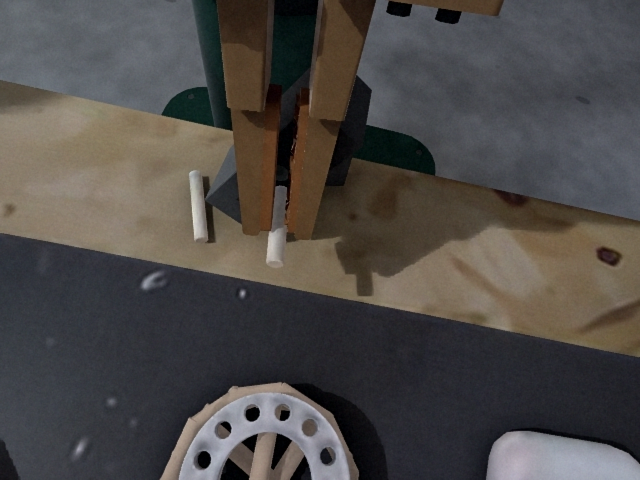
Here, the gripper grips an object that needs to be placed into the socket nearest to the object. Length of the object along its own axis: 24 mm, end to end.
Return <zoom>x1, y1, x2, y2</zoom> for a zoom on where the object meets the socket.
<zoom>210, 160, 390, 340</zoom>
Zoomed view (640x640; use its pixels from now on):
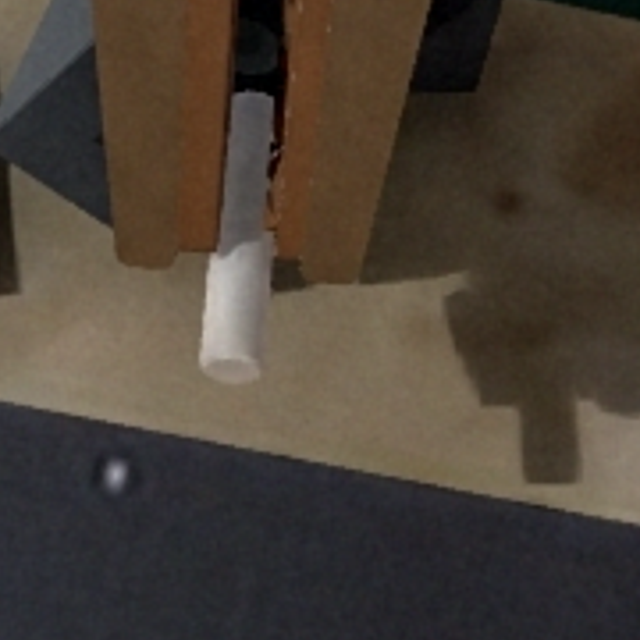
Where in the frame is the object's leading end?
[252, 106]
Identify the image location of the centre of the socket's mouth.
[244, 46]
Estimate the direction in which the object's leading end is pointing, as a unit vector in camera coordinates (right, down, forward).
[0.02, -0.88, 0.48]
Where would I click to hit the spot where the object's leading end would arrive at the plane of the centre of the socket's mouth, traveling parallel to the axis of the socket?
[261, 80]
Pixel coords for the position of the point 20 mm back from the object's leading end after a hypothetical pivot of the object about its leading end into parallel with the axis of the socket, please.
[189, 298]
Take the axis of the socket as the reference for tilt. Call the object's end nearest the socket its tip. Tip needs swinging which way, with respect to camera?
Away from the camera.
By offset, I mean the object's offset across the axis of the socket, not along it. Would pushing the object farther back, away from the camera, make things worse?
Yes
